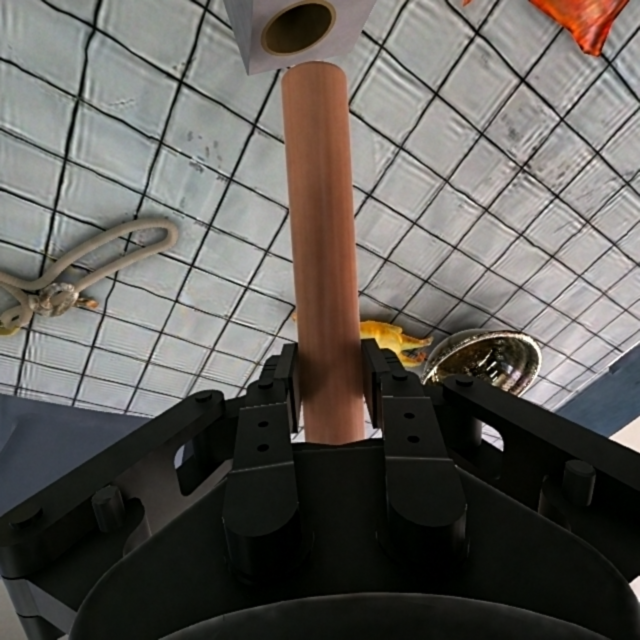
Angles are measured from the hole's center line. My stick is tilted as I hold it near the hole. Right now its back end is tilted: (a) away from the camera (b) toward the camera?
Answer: b
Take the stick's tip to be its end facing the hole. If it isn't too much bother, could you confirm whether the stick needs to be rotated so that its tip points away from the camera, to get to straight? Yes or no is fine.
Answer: No
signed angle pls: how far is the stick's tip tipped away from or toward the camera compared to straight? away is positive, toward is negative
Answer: +7°
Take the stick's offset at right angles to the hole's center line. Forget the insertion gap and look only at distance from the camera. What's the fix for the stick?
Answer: Move it away from the camera.
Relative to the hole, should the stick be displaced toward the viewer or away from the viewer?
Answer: Away from the viewer
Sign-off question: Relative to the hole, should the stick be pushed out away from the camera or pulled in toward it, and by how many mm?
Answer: Out away from the camera, 3.8 mm
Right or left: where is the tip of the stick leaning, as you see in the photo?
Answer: right
